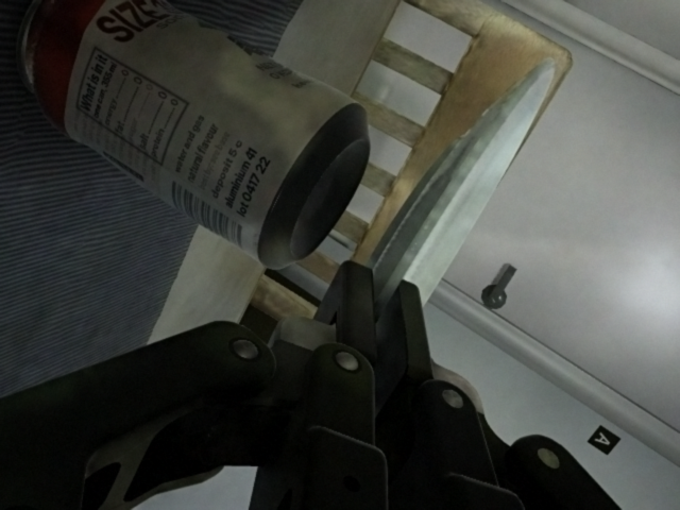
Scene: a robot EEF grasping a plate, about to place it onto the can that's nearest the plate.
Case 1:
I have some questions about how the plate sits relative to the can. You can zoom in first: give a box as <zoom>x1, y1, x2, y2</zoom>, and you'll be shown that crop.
<zoom>120, 0, 520, 400</zoom>
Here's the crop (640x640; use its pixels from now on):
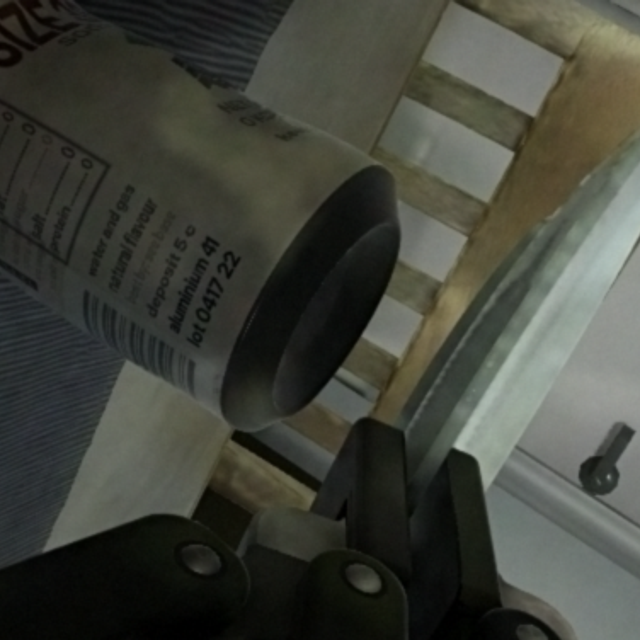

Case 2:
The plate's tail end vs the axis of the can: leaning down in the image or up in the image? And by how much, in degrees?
Up, 1°

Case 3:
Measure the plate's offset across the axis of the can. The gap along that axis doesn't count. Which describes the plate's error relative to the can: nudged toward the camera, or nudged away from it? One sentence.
It's nudged toward the camera.

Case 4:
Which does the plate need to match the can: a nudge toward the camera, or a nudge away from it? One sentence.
It needs a nudge away from the camera.

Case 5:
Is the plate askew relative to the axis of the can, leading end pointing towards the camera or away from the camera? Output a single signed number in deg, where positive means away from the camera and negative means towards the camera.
0
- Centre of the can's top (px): (334, 325)
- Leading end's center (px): (453, 382)
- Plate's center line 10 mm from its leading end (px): (495, 408)
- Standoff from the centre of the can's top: 30.3 mm
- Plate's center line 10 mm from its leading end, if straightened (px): (494, 408)
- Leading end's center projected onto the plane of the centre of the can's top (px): (334, 306)
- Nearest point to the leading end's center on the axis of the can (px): (449, 399)
